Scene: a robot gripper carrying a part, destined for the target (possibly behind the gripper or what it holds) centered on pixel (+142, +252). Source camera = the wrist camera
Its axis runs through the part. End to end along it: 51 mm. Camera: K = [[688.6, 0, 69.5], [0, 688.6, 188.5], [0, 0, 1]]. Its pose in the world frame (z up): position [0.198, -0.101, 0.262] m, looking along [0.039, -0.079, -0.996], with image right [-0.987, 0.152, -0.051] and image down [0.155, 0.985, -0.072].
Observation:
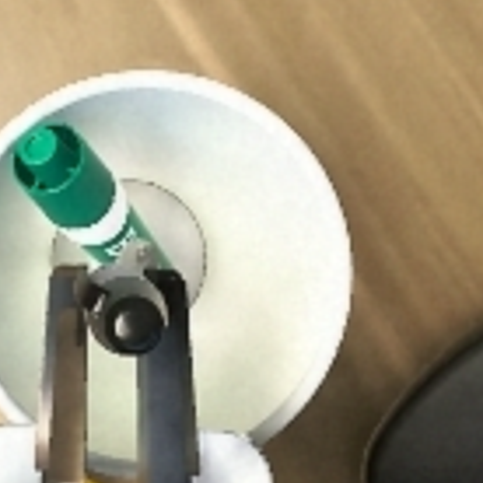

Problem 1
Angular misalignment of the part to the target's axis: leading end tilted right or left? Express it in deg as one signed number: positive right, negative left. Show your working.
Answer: Leading end at [113, 295]
50 mm back along its center line: [133, 325]
If it were straight, that would be at [118, 330]
The difference has a component of 15.0 px right
At about 8.53 px/mm, that's 15.0 / 8.53 = 1.8 mm
Its back end leans asin(1.8 / 50) = 2° that way, so its leading end points left
Answer: -2
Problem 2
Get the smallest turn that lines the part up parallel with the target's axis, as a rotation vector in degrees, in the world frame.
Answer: [0, 2, 0]
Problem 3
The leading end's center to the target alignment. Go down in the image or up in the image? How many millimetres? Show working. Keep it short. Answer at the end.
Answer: Leading end at [113, 295], target at [142, 252]
Gap along the axis ≈ 23.8 mm
Pushed straight on, it lands at [112, 286]
Its miss has a component of 34.7 px down in the image
Scale that way ≈ 4.48 px/mm
Offset = 34.7 / 4.48 = 7.7 mm
Answer: Up, 7.7 mm
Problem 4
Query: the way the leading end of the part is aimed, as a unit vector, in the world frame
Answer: [0.04, 0.01, -1.00]
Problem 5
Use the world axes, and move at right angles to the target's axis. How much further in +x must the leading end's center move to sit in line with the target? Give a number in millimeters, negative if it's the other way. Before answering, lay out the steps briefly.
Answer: Move right ≈ 6.8 mm, along [-0.99, 0.15, 0.00]
Move down in the image ≈ -7.7 mm, along [0.15, 0.99, 0.00]
x: 6.8 × -0.99 + -7.7 × 0.15 = -7.9 mm
Answer: -7.9
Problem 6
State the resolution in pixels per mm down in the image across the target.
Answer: 4.5
